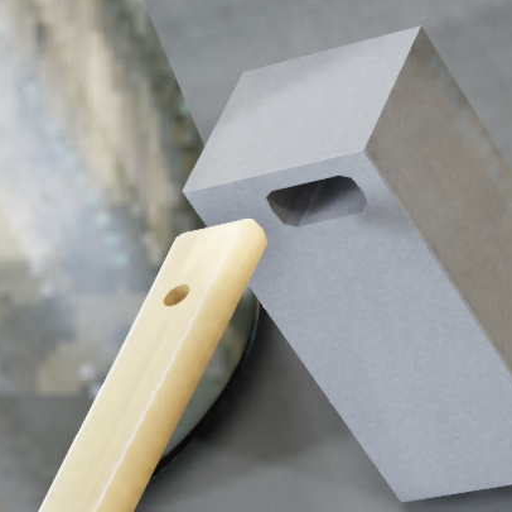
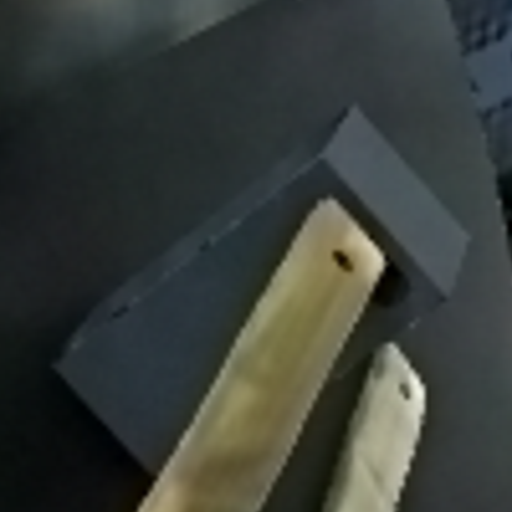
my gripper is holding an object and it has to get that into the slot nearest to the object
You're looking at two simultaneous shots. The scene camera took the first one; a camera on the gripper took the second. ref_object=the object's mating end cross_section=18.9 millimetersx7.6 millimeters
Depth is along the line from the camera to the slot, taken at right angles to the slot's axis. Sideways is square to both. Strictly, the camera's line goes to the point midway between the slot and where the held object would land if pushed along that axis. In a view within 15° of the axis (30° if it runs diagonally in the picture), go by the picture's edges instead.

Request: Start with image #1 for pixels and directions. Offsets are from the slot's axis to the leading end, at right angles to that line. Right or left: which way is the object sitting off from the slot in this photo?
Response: left
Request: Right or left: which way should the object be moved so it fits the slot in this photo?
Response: right
